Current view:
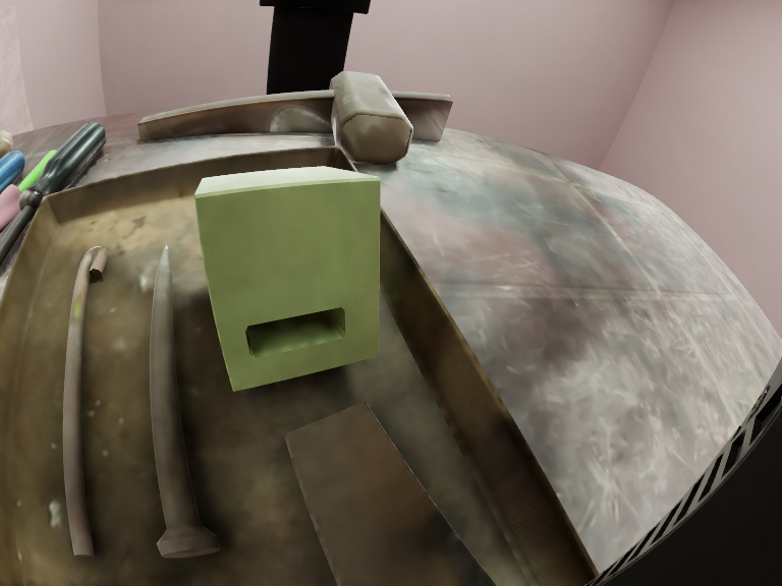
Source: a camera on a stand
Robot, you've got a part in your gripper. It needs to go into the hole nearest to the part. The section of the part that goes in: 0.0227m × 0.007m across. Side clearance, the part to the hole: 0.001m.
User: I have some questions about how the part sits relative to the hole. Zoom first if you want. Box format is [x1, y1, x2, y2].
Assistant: [120, 116, 590, 586]
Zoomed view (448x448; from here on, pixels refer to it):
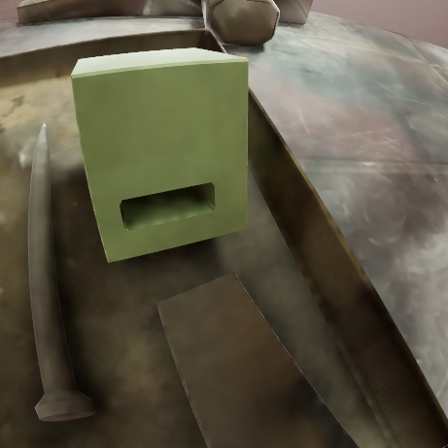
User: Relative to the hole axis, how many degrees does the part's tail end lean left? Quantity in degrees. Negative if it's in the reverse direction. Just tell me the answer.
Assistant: 2
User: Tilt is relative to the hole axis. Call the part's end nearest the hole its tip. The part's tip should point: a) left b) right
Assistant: a
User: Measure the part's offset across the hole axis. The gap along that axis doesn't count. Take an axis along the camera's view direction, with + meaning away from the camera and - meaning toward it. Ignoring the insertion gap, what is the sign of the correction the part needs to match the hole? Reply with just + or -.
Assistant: -
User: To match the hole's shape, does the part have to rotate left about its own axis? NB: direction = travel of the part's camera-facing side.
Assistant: no
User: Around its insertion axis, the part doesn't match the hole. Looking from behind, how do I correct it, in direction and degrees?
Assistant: Clockwise by 9°
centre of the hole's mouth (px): (169,206)
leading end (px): (197,292)
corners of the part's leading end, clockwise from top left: (154,298), (233,269), (237,286), (162,314)
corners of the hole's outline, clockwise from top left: (118,200), (214,181), (215,211), (124,231)
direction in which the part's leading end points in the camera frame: [-0.43, -0.40, 0.81]
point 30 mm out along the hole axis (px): (211,284)
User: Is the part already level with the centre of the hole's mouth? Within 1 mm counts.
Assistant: no
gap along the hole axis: 0.0112 m
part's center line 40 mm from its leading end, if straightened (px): (273,422)
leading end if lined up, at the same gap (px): (181,230)
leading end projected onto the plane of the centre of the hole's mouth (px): (184,267)
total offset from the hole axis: 0.0209 m
